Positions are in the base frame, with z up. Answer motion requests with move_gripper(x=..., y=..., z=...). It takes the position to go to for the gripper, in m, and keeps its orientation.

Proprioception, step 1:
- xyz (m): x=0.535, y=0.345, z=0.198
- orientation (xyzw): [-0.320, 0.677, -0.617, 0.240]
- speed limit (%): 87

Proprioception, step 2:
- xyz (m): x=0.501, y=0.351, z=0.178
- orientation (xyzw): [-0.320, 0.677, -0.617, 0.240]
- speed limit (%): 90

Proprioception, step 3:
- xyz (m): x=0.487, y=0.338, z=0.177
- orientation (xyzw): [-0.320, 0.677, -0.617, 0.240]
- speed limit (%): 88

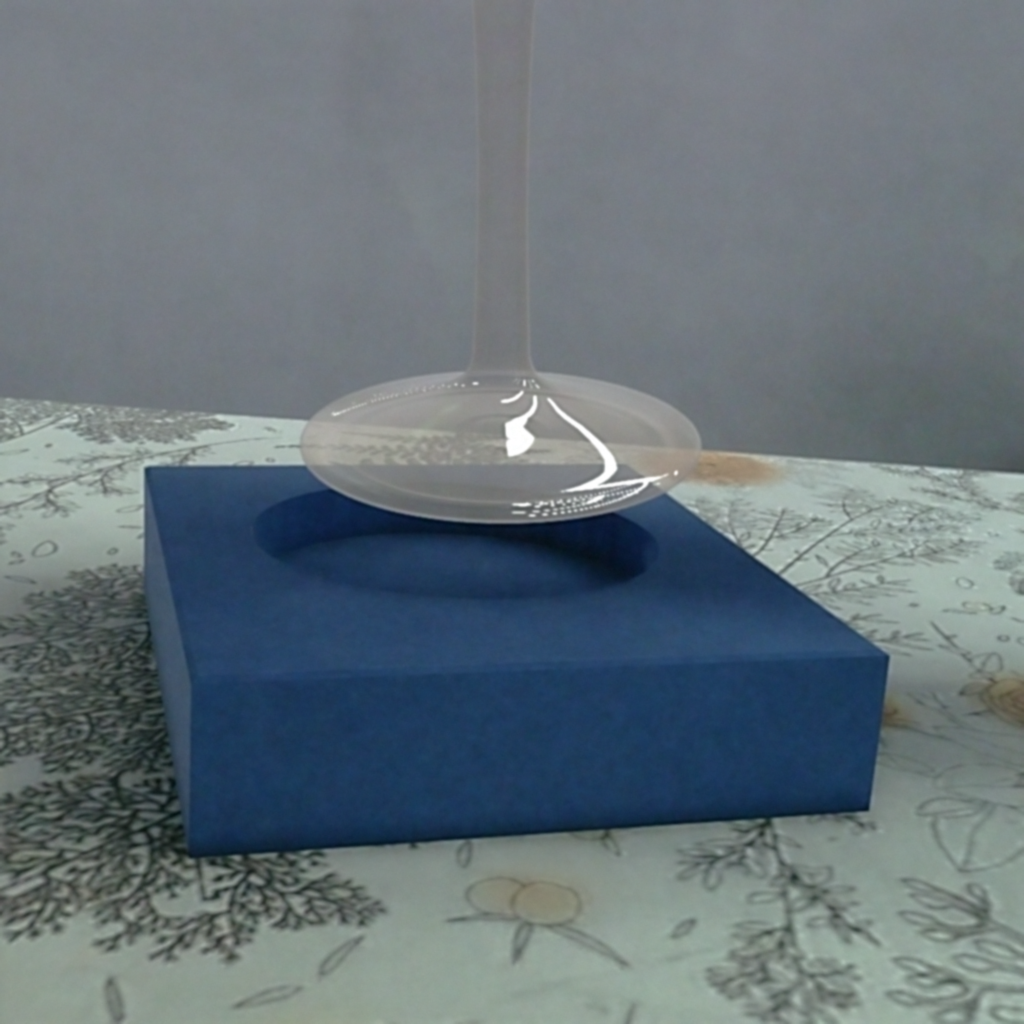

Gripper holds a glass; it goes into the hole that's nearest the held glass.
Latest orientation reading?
[-0.320, 0.677, -0.617, 0.240]

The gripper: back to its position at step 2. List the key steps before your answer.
Now at x=0.487, y=0.338, z=0.177
Move by x=0.014, y=0.013, z=0.001
x: 0.487 + 0.014 = 0.501
y: 0.338 + 0.013 = 0.351
z: 0.177 + 0.001 = 0.178
So: move_gripper(x=0.501, y=0.351, z=0.178)

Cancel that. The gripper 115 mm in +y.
move_gripper(x=0.487, y=0.453, z=0.177)
